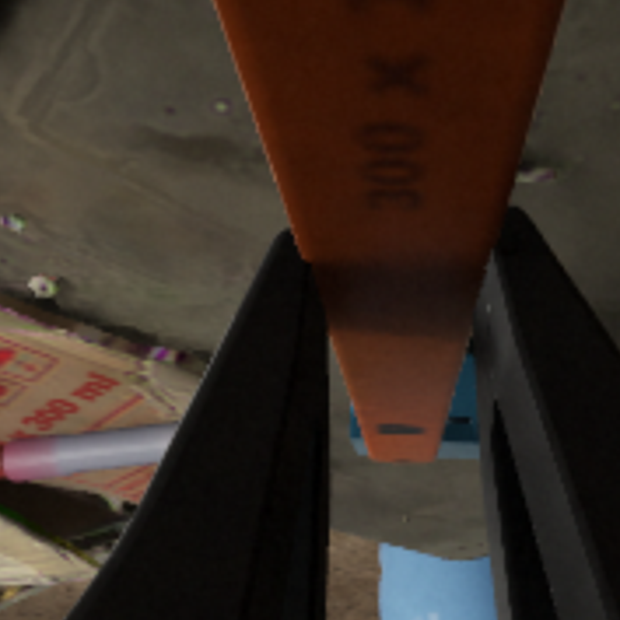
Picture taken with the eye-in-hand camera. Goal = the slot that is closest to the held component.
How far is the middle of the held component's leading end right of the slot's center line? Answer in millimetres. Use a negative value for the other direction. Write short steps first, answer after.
Leading end at (402, 461), slot at (439, 419)
Gap along the axis ≈ 1.6 mm
Pushed straight in, it lands at (402, 462)
Its miss has a component of 37.8 px left
Scale that way ≈ 4.32 px/mm
Offset = 37.8 / 4.32 = 8.7 mm
Final answer: -8.7
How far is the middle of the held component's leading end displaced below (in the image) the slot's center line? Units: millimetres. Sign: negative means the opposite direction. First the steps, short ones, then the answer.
Leading end at (402, 461), slot at (439, 419)
Gap along the axis ≈ 1.6 mm
Pushed straight in, it lands at (402, 462)
Its miss has a component of 42.5 px down in the image
Scale that way ≈ 4.34 px/mm
Offset = 42.5 / 4.34 = 9.8 mm
Final answer: +9.8
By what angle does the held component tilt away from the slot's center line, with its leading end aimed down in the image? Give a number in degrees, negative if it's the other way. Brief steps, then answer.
Leading end at (402, 461)
50 mm back along its center line: (401, 429)
If it were straight, that would be at (400, 433)
The difference has a component of 4.1 px up in the image
At about 5.88 px/mm, that's 4.1 / 5.88 = 0.7 mm
Its back end leans asin(0.7 / 50) = 1° that way, so its leading end points down in the image
Final answer: +1
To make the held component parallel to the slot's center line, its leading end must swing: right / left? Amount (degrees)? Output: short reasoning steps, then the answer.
Leading end at (402, 461)
50 mm back along its center line: (401, 429)
If it were straight, that would be at (400, 433)
The difference has a component of 1.4 px right
At about 5.86 px/mm, that's 1.4 / 5.86 = 0.2 mm
Its back end leans asin(0.2 / 50) = 0° that way
Final answer: 0°
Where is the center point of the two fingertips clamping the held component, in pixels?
(396, 261)
